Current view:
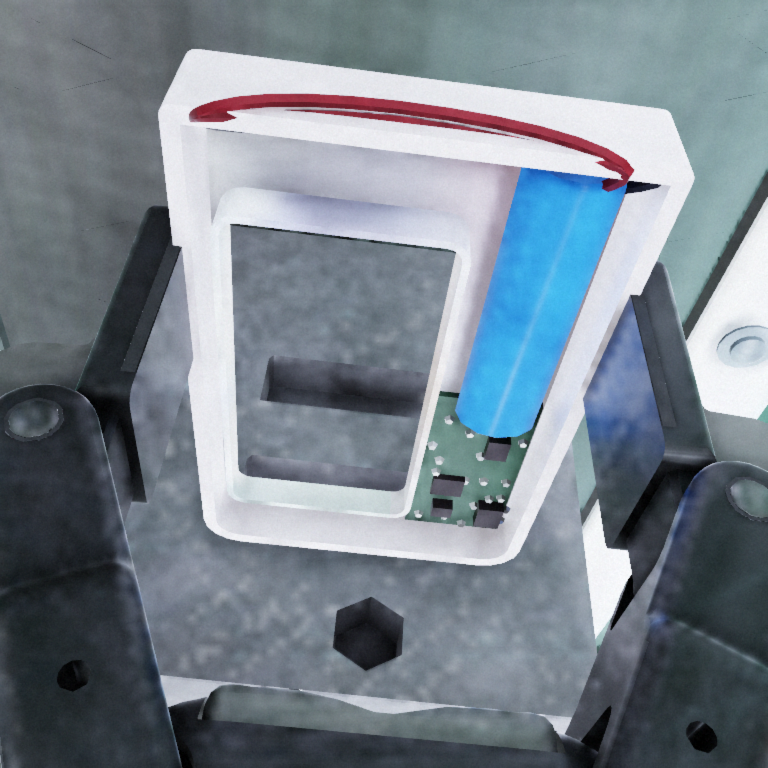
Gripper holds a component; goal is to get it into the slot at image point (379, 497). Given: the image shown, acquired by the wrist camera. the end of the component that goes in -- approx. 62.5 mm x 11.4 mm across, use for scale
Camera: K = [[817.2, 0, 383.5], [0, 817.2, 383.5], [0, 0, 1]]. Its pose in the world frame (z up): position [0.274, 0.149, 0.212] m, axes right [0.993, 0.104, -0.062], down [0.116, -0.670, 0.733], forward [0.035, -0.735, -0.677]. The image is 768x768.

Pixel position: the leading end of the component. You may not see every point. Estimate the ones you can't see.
(361, 530)

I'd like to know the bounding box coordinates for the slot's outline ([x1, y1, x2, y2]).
[235, 454, 517, 542]

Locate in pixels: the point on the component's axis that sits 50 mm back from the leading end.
(389, 363)

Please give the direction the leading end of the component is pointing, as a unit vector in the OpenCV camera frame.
[-0.11, 0.68, 0.73]

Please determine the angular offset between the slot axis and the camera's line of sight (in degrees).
35°

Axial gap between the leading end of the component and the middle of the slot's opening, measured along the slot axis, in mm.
21.8 mm

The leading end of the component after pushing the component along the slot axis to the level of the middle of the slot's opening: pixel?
(353, 582)

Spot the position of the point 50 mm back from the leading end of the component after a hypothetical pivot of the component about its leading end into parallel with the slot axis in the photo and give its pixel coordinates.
(387, 365)

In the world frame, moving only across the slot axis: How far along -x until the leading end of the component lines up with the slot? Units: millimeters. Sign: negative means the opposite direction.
-4.3

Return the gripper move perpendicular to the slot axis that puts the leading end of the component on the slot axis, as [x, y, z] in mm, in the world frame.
[4.3, 0.0, -24.0]

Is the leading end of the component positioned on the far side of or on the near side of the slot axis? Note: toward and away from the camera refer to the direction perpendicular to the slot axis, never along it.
Near side

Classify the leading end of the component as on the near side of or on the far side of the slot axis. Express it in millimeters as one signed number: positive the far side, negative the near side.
-24.2

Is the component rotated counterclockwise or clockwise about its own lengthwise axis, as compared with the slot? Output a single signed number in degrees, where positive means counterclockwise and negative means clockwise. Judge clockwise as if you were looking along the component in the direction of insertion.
1

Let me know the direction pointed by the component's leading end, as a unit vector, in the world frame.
[0.00, -1.00, 0.01]

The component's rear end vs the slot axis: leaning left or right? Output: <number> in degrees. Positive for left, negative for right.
0

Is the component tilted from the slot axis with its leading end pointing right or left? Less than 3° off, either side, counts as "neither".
neither

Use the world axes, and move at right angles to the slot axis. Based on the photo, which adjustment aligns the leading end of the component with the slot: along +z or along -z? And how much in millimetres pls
-z, 24.0 mm

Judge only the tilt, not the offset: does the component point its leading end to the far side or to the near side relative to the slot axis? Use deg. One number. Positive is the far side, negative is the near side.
-1
